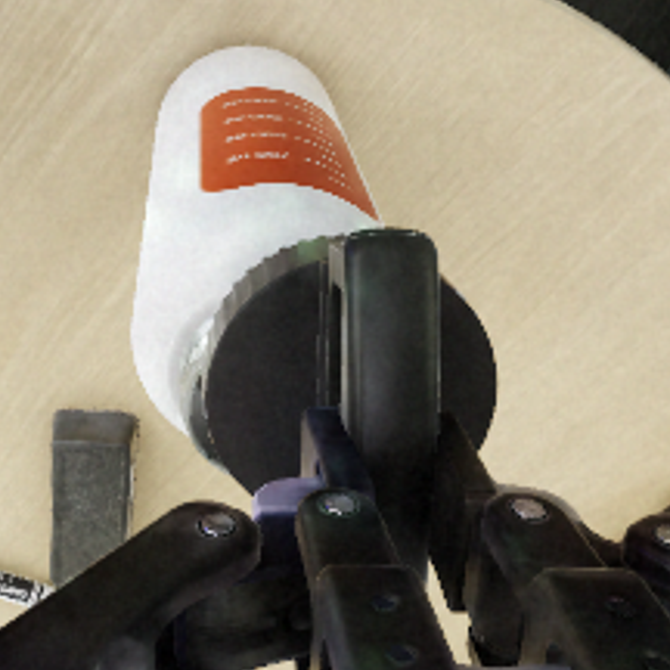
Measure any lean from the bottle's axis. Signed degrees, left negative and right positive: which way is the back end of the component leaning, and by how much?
+3°

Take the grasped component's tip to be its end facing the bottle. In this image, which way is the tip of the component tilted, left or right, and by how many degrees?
Left, 3 degrees

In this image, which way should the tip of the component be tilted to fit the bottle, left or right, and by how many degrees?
Right, 3 degrees

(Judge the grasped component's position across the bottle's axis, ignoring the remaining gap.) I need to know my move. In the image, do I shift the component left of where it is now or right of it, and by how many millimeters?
Left of it, 15.8 mm

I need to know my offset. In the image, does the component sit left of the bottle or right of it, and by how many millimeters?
Right of it, 15.8 mm

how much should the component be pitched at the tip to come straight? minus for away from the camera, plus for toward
+13°

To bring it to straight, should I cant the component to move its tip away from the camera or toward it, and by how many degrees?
Tip toward the camera, 13°

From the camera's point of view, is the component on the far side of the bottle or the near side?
The near side

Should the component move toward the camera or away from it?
away
